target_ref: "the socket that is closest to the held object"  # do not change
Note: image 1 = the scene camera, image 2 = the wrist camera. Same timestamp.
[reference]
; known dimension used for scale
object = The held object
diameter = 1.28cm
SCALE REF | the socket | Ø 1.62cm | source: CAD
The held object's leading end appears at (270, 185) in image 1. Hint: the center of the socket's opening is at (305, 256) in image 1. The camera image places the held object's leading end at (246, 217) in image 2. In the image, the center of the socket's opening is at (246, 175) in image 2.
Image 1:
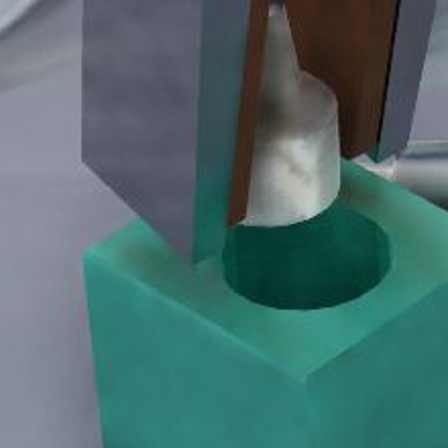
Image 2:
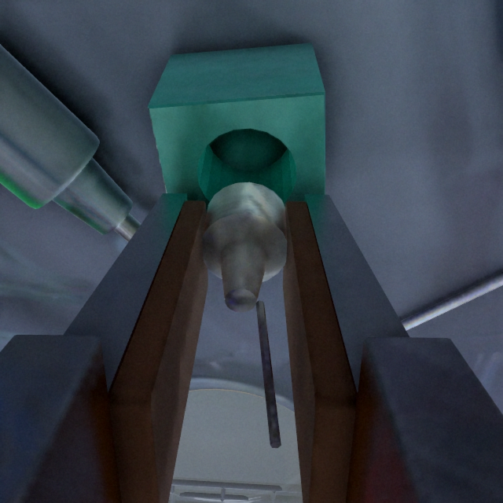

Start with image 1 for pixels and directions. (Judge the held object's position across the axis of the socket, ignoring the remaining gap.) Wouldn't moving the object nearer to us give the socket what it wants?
Yes
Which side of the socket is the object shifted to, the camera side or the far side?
The far side, 3 mm.
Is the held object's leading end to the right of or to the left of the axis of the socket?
Left
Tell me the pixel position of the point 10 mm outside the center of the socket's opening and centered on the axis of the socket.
(299, 168)
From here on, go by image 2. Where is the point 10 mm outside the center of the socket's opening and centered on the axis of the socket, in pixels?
(245, 207)
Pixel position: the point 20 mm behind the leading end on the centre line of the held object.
(240, 301)
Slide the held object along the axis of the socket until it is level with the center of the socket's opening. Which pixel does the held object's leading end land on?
(247, 198)
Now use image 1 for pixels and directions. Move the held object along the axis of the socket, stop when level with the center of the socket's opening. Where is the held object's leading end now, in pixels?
(273, 235)
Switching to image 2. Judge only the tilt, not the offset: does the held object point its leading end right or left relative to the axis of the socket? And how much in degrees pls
1 degree right
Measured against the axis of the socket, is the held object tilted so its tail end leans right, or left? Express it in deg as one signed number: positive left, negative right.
1
